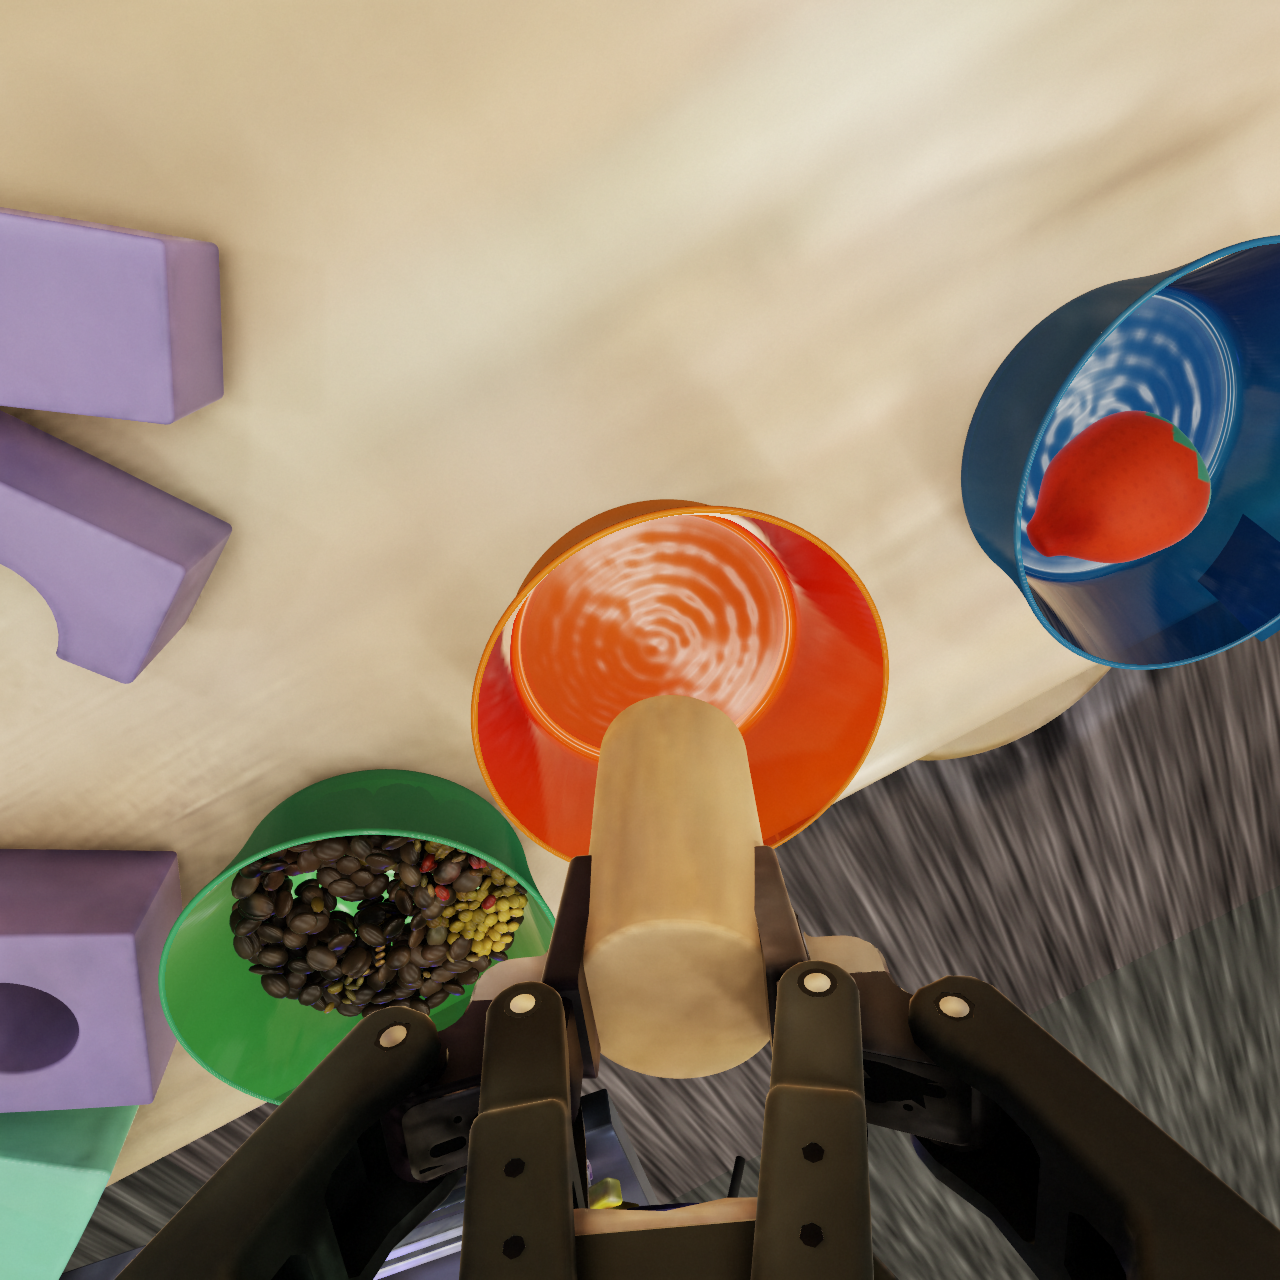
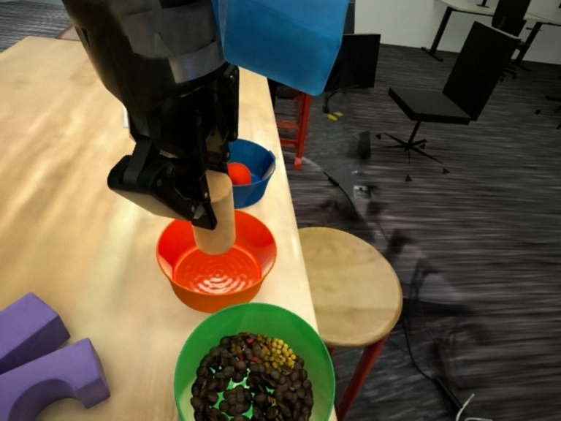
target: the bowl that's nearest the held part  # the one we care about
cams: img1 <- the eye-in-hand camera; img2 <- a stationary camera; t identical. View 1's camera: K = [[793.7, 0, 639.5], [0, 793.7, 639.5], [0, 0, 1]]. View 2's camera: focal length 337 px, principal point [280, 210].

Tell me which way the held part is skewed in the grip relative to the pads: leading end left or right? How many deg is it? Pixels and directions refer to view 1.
Right, 1 degree
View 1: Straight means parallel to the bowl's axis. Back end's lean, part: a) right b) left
b
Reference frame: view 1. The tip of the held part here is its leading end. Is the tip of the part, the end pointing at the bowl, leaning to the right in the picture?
Yes
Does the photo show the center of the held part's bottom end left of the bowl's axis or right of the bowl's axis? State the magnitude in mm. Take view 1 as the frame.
Left, 8 mm
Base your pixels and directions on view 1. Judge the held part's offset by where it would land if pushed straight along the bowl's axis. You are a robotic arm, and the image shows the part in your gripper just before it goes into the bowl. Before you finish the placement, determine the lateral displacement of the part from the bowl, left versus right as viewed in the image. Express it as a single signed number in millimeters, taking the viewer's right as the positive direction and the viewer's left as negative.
-8 mm
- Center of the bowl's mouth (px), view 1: [689, 714]
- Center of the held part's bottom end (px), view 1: [673, 757]
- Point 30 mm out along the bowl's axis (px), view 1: [715, 775]
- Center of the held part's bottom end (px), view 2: [215, 238]
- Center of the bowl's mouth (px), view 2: [218, 245]
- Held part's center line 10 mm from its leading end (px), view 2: [214, 232]
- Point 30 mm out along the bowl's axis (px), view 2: [219, 224]
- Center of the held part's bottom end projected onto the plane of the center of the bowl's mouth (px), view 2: [215, 251]
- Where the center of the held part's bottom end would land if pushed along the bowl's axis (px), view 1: [659, 720]
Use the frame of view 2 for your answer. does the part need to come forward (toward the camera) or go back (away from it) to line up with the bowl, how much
back, 8 mm
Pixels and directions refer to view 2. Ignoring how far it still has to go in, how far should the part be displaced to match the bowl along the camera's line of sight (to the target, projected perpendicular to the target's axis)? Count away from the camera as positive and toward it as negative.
+8 mm
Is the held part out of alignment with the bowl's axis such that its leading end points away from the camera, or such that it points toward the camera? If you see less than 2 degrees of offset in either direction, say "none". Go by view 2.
Away
